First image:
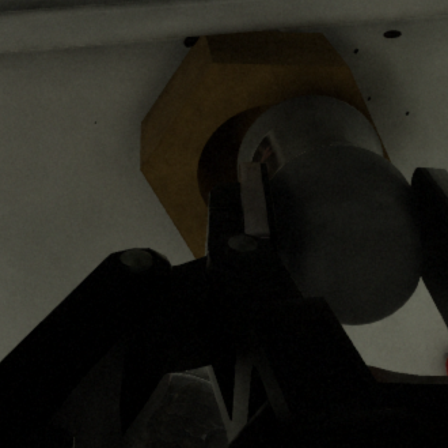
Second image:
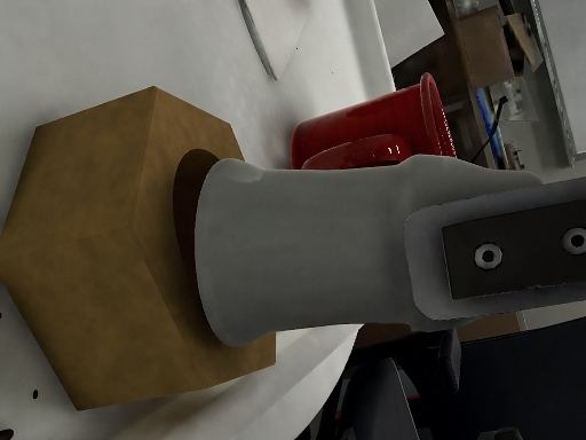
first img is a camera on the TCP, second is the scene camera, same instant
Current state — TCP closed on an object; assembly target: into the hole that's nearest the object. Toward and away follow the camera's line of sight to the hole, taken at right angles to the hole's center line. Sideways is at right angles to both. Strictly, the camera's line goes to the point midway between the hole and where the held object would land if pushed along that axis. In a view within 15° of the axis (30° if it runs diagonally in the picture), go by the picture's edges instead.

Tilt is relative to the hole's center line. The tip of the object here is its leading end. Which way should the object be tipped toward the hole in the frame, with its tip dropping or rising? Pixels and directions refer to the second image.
dropping

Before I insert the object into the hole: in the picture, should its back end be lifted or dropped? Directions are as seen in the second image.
Lifted

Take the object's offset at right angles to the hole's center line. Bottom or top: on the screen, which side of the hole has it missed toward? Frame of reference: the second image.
bottom

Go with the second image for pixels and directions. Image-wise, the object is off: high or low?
Low

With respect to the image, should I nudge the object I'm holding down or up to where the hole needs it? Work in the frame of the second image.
up

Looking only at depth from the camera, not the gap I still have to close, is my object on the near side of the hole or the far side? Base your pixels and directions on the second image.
It's on the near side.

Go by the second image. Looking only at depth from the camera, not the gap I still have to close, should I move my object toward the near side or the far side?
Toward the far side.

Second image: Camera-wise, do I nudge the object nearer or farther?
farther

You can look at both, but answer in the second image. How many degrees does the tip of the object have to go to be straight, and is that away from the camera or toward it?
4°, away from the camera
